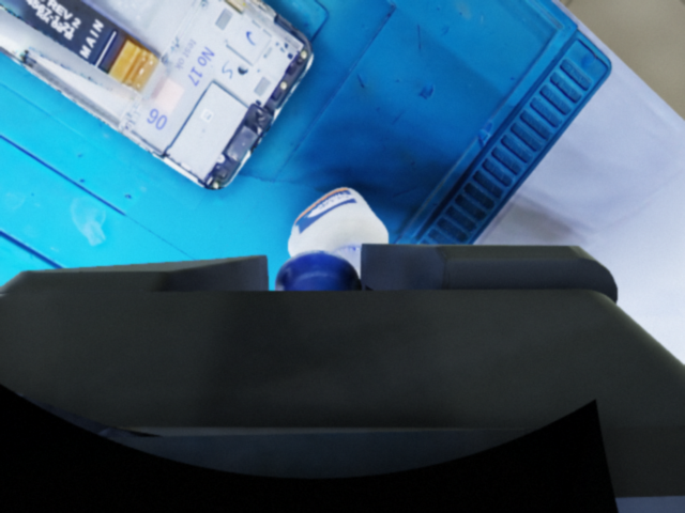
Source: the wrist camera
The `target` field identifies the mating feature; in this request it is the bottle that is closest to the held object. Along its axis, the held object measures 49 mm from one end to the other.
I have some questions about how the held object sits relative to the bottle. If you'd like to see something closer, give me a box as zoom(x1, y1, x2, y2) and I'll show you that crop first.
zoom(240, 110, 460, 330)
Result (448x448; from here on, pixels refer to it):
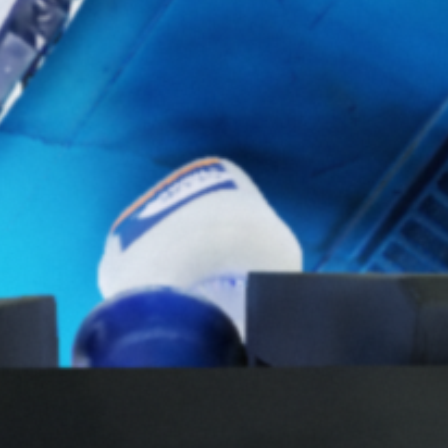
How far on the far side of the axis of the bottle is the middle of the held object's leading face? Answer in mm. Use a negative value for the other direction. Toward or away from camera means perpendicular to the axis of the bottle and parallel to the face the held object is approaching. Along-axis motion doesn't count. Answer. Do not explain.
-4.1
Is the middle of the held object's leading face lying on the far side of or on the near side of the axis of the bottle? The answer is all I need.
Near side
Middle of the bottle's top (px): (232, 322)
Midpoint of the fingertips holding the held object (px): (152, 331)
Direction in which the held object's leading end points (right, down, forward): [-0.10, -0.28, 0.95]
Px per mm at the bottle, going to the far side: 6.2
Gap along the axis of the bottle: 20.3 mm
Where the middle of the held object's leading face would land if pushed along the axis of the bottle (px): (153, 313)
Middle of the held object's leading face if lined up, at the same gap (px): (248, 369)
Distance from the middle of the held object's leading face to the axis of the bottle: 12.1 mm
